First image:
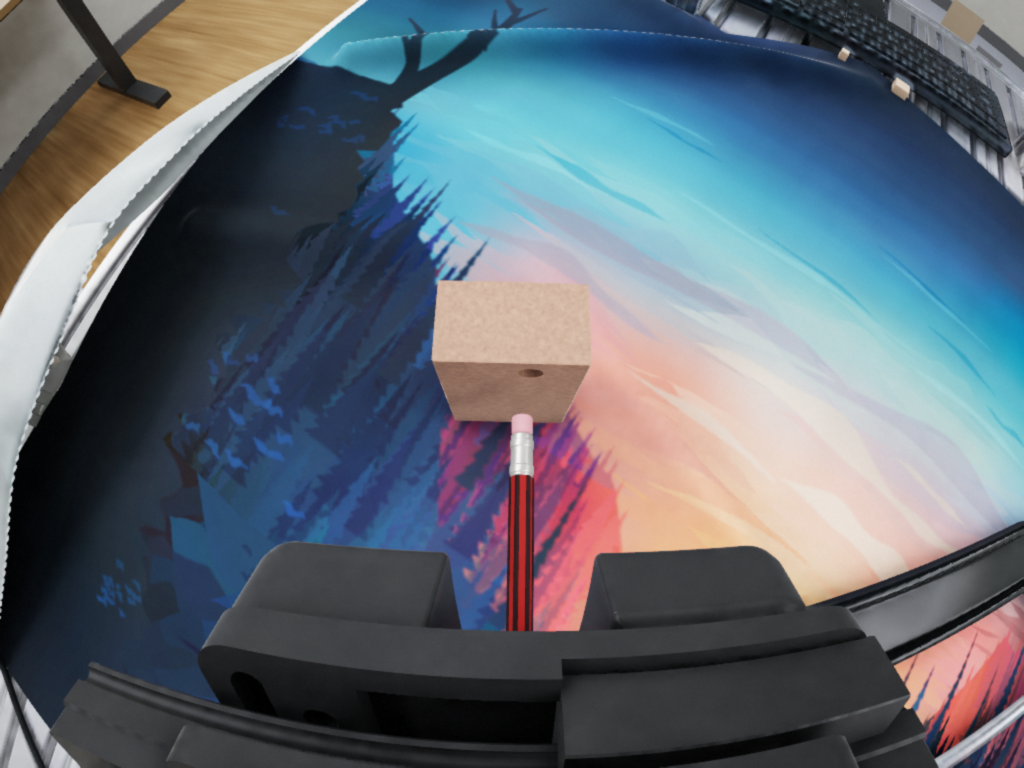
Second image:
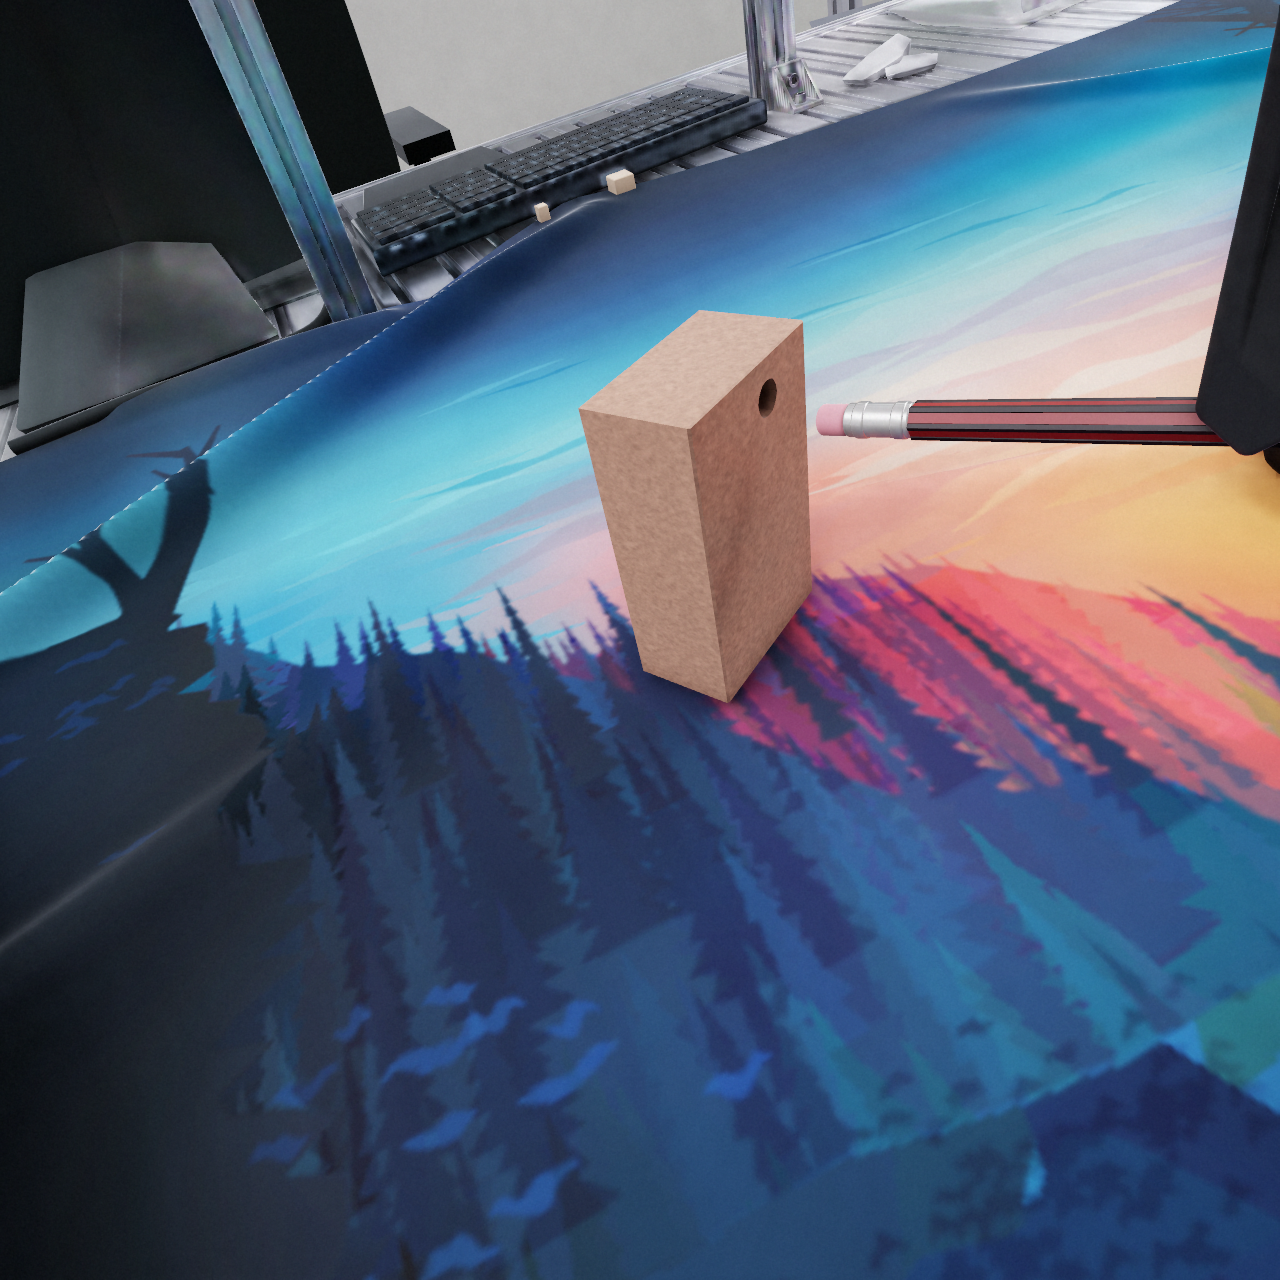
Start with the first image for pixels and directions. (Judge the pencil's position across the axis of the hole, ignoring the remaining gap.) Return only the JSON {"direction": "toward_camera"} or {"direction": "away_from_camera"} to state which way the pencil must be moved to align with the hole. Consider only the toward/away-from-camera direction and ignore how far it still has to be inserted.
{"direction": "toward_camera"}
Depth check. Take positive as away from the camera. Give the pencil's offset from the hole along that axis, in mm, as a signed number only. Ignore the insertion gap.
+1.7
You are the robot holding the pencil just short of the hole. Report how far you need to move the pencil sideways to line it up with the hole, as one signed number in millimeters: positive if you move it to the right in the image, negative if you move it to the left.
+2.6 mm
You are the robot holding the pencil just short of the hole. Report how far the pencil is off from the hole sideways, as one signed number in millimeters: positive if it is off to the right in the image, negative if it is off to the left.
-2.6 mm
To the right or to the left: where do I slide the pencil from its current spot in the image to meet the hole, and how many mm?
To the right, 2.6 mm
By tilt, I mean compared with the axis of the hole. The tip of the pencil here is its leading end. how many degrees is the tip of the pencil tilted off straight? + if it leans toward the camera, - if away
-9°
